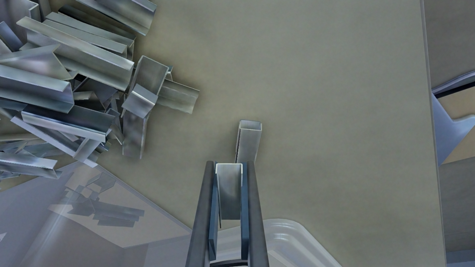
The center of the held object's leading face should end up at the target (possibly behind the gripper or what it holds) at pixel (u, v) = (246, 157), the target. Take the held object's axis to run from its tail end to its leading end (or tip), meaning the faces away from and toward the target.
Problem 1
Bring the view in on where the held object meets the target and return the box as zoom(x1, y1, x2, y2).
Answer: zoom(160, 100, 310, 250)
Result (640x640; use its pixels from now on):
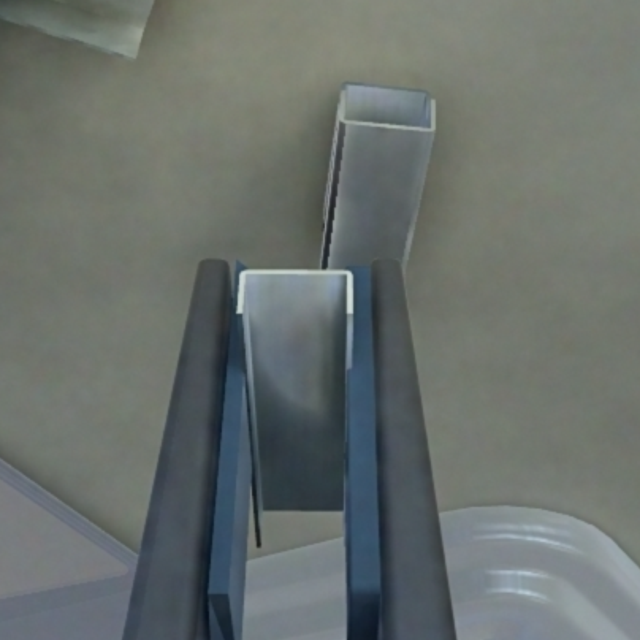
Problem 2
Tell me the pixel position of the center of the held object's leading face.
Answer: [300, 402]
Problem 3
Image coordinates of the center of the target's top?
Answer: [367, 245]
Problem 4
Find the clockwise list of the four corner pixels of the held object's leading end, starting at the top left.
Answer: [240, 269], [352, 270], [347, 507], [258, 507]
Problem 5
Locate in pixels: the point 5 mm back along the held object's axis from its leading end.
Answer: [299, 436]
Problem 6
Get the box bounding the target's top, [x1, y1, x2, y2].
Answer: [311, 121, 437, 344]
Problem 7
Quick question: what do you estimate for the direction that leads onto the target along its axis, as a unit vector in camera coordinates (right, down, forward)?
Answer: [0.06, -0.71, 0.70]
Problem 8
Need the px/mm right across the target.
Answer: 6.9
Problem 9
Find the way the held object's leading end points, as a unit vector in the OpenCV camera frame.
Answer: [0.00, -0.67, 0.74]
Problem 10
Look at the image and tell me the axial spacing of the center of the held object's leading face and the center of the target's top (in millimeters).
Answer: 27.7 mm
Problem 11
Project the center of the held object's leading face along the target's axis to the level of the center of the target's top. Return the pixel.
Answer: [314, 234]
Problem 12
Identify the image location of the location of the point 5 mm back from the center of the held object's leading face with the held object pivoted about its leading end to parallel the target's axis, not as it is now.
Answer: [297, 437]
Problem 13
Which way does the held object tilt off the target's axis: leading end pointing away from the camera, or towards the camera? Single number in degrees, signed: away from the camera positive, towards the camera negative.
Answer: +4
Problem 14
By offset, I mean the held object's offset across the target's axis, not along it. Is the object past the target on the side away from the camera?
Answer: No
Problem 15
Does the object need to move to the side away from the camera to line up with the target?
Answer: Yes
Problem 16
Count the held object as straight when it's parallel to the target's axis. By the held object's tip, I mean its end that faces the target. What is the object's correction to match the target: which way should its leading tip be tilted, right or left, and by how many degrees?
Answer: Right, 3 degrees
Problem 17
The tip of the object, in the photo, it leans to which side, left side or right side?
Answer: left
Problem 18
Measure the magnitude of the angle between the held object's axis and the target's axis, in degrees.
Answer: 5 degrees
